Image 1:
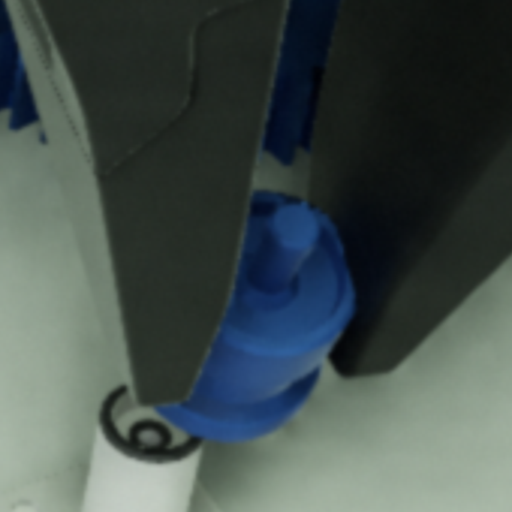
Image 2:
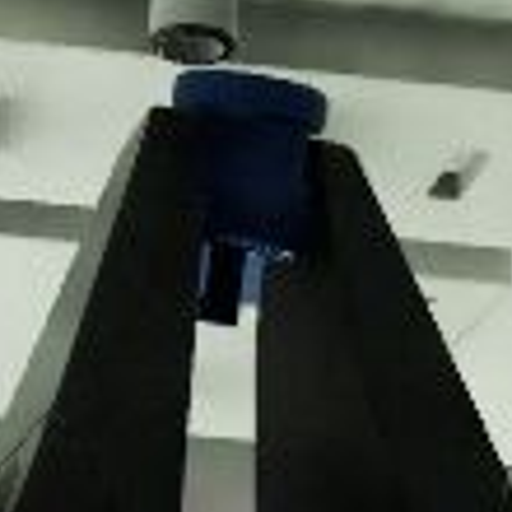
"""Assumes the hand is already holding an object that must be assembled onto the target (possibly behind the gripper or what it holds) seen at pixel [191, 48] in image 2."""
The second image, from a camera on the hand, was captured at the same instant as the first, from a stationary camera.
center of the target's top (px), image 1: (154, 417)
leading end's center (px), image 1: (221, 358)
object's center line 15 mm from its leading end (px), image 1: (268, 269)
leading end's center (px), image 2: (252, 85)
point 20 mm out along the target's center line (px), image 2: (179, 249)
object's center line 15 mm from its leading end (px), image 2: (228, 244)
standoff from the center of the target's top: 4 mm
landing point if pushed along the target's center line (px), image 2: (253, 51)
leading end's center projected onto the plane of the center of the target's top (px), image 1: (214, 388)

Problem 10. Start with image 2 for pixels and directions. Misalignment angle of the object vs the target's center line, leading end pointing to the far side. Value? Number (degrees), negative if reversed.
-15

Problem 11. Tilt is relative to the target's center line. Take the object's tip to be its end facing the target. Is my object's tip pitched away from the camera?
No.

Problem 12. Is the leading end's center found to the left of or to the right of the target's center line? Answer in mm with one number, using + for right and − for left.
+6

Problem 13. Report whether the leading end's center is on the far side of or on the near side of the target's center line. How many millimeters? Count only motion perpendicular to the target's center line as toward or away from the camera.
0 mm

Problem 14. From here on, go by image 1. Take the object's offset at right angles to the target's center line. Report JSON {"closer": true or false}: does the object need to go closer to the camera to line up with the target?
{"closer": true}

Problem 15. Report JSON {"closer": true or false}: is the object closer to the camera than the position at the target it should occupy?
{"closer": false}
